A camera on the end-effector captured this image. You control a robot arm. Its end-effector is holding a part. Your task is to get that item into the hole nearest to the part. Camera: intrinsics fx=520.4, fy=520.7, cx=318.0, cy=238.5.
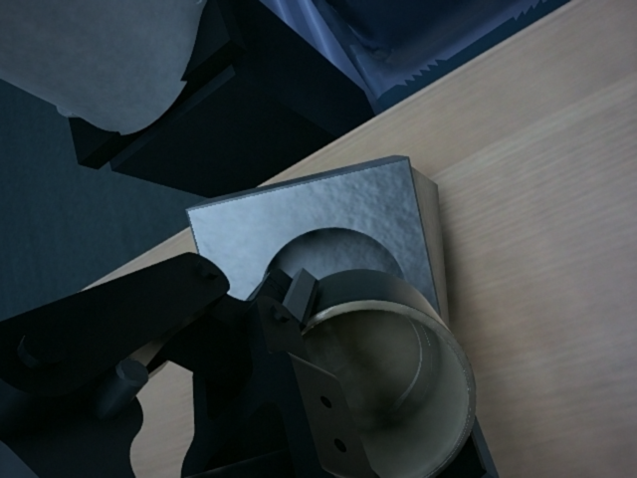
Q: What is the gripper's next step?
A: Move the part 7.4 mm left and 8.3 mm towards the camera. Then guide it straight in.
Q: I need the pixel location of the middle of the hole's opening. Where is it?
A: (333, 300)
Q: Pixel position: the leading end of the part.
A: (360, 348)
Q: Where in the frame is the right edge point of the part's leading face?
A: (441, 338)
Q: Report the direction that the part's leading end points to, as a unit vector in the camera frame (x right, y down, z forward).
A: [0.01, -0.17, 0.98]
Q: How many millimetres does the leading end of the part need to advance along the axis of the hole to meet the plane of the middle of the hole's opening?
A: 30.3 mm
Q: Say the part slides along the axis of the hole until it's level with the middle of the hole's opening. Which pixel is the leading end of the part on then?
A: (354, 318)
